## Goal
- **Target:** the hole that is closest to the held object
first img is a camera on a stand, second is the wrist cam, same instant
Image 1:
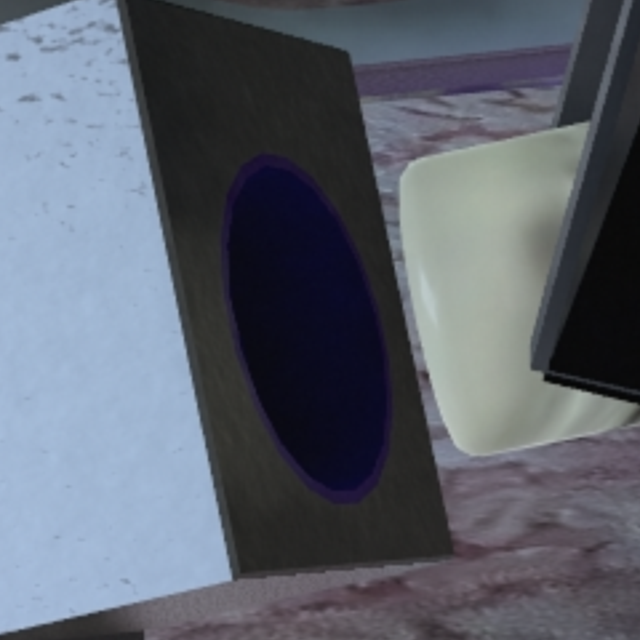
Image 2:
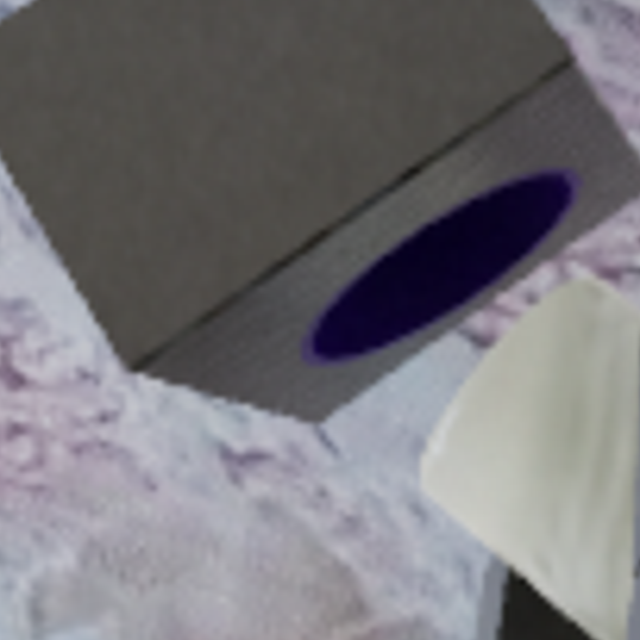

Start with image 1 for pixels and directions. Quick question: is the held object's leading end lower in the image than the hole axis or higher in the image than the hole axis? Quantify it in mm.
1.3 mm lower
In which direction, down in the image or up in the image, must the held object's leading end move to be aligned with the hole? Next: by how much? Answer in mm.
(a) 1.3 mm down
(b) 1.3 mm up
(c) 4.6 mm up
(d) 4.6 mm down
b
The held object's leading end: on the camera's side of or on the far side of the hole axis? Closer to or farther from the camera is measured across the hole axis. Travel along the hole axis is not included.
Camera's side
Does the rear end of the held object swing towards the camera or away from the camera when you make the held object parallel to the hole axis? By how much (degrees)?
16° towards
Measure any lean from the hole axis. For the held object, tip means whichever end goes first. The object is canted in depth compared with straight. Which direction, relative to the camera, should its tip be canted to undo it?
Away from the camera
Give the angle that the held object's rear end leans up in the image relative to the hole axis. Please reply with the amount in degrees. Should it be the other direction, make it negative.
-3
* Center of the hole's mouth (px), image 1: [310, 328]
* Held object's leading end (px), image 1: [428, 312]
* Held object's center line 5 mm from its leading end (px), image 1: [486, 300]
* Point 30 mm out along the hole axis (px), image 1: [628, 242]
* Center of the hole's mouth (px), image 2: [444, 268]
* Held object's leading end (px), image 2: [504, 375]
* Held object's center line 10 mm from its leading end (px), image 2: [584, 441]
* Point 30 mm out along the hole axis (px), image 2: [619, 529]
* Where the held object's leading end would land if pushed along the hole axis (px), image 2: [439, 277]
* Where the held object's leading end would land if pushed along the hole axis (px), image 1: [308, 344]
